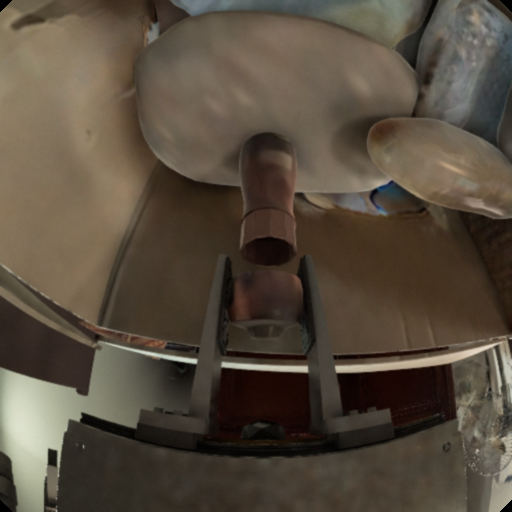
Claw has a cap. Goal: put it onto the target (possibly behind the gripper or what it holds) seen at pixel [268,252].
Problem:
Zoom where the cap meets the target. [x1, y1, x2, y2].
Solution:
[170, 200, 350, 380]
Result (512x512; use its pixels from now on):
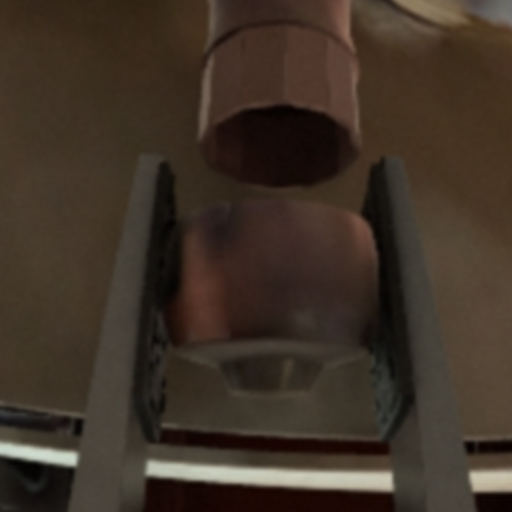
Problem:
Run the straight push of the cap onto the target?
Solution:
No. Tilt the cap's back end 8° nearer to the camera, pivoting on its leading end. Shift the cap 1.6 mm to the right and 1.9 mm further from the camera. Then push it straight on.
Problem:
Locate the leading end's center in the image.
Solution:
(271, 236)
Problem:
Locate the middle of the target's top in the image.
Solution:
(280, 150)
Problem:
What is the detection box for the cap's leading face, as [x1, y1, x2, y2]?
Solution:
[171, 198, 371, 265]
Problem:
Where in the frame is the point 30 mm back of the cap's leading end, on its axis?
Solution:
(270, 390)
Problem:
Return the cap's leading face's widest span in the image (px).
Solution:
200 px
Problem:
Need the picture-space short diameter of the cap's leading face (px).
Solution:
67 px
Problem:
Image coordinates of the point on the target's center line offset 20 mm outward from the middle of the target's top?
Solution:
(279, 234)
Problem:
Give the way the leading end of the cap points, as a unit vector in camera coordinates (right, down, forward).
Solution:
[0.02, -0.90, 0.43]
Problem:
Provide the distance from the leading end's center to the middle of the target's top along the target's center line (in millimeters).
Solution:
21.4 mm
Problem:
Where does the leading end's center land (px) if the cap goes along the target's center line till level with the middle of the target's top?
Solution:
(272, 145)
